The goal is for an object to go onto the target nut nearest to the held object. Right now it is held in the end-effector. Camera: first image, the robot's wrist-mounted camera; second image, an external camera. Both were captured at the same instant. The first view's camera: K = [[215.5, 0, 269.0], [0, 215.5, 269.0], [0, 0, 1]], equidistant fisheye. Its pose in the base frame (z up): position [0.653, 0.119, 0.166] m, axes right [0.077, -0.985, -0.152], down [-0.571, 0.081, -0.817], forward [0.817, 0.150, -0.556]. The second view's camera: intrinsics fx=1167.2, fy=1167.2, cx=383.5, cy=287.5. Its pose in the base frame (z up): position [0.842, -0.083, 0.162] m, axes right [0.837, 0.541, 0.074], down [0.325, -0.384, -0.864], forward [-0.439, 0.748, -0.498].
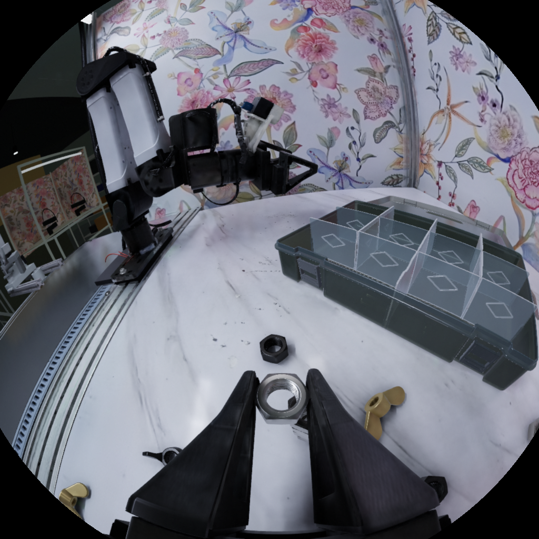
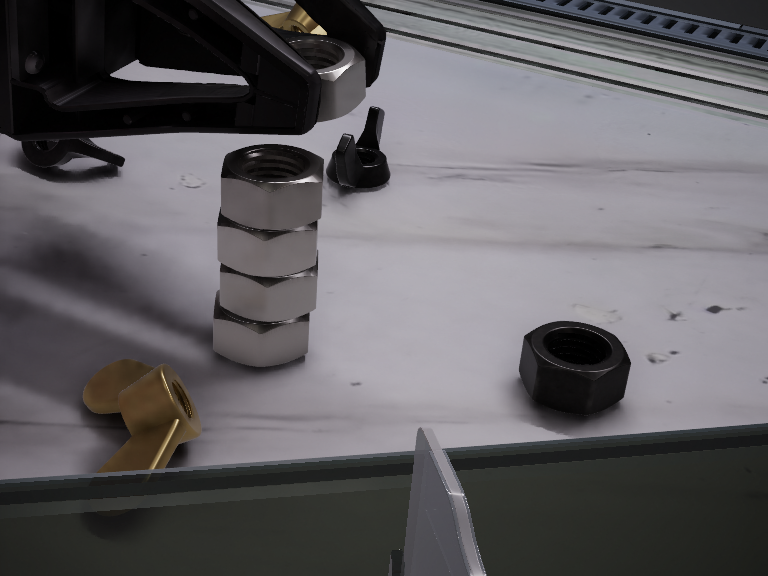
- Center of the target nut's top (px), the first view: (309, 407)
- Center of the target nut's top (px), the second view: (274, 162)
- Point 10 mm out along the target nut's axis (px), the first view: (309, 401)

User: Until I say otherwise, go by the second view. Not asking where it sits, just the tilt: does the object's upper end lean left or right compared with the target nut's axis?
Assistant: Left

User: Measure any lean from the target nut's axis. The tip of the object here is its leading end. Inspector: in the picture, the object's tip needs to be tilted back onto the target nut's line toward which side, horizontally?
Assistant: Left

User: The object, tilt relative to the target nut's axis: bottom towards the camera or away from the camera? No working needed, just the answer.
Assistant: Away

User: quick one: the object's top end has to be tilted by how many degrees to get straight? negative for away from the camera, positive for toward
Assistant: -5°
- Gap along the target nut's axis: 10.9 mm
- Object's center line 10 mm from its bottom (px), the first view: (281, 396)
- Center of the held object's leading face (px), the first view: (281, 403)

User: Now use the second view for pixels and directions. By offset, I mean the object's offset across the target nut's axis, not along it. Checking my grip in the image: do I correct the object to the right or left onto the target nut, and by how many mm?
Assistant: Left, 7.8 mm

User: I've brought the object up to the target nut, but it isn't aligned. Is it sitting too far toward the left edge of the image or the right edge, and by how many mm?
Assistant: The right edge, 7.8 mm
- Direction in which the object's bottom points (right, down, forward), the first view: [0.03, 0.81, 0.59]
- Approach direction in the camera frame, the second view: [-0.07, 0.86, 0.50]
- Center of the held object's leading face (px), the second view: (310, 101)
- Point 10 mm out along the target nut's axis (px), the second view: (275, 122)
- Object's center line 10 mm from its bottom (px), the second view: (308, 62)

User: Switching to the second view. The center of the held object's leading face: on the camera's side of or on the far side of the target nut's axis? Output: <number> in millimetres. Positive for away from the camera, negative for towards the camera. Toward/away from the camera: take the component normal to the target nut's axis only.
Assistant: 11.6
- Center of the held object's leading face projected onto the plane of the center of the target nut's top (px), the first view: (283, 409)
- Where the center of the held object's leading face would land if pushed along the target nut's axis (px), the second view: (308, 144)
